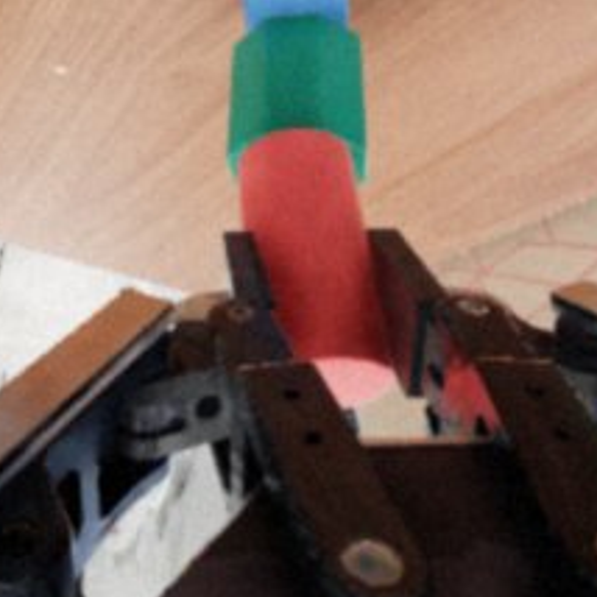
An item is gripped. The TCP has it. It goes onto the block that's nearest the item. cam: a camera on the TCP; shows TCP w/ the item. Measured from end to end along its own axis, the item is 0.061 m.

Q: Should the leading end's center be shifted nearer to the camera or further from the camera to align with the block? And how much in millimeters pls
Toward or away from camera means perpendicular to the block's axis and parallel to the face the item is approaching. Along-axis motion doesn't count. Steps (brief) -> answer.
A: Leading end at (293, 164), block at (297, 170)
Gap along the axis ≈ 3.3 mm
Pushed straight on, it lands at (293, 154)
Its miss has a component of 16.4 px nearer to the camera
Scale that way ≈ 1.95 px/mm
Offset = 16.4 / 1.95 = 8.4 mm
So: 8.4 mm further
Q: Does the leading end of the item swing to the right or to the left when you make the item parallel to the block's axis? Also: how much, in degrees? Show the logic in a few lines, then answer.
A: Leading end at (293, 164)
50 mm back along its center line: (317, 340)
If it were straight, that would be at (296, 349)
The difference has a component of 21.2 px to the right
At about 4.5 px/mm, that's 21.2 / 4.5 = 4.7 mm
Its back end leans asin(4.7 / 50) = 5° that way, so its leading end points to the left
So: 5° right
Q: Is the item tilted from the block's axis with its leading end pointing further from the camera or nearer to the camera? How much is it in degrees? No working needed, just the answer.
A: 6° further
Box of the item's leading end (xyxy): [237, 127, 351, 197]
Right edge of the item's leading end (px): (351, 159)
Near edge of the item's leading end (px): (292, 127)
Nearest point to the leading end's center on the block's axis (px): (297, 180)
